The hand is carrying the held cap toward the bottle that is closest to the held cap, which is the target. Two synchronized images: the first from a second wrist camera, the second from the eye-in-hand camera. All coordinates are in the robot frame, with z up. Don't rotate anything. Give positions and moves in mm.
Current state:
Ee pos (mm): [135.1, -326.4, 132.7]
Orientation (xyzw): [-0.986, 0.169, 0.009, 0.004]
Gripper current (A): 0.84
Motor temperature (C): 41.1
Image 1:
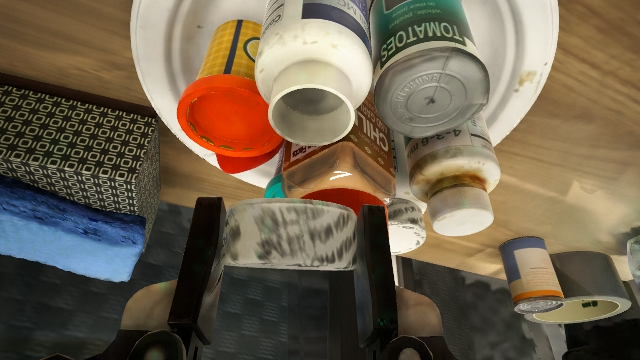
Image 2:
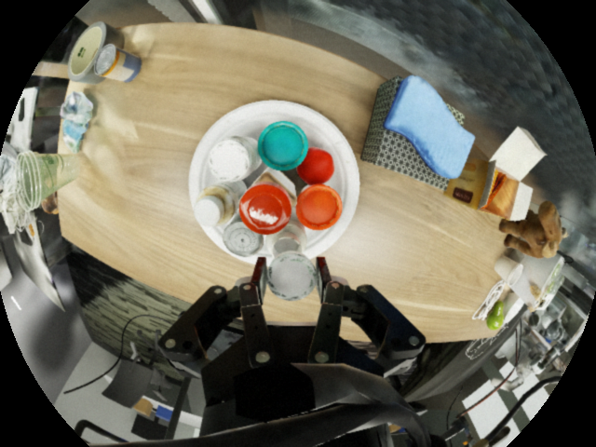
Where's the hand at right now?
[135.1, -326.4, 132.7]
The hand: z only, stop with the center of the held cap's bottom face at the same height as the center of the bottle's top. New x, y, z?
[135.1, -326.4, 94.6]
